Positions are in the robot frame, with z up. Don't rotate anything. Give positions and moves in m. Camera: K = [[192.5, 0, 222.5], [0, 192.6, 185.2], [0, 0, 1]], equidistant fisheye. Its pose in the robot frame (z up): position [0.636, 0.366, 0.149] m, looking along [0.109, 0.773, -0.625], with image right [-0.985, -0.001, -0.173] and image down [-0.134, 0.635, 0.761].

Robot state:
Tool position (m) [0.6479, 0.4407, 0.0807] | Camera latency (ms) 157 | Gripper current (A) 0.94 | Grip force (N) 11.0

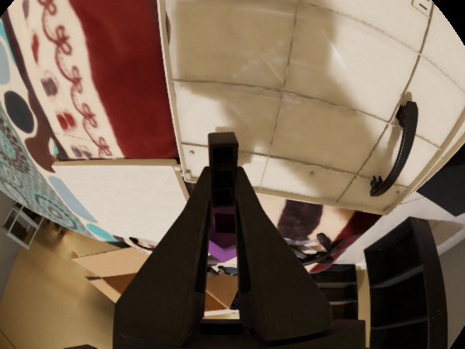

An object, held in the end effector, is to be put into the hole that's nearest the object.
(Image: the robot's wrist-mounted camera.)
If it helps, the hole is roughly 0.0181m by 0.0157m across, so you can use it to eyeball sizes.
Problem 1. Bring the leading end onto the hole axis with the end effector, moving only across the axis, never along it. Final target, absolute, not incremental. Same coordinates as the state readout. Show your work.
Now at [0.6479, 0.4407, 0.0807]
Move by [-0.0028, 0.0000, 0.0013]
x: 0.6479 - 0.0028 = 0.6451
y: 0.4407 + 0.0000 = 0.4407
z: 0.0807 + 0.0013 = 0.0820
So: [0.6451, 0.4407, 0.0820]
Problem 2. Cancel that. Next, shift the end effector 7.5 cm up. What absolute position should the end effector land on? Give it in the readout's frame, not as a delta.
[0.6479, 0.4407, 0.1557]
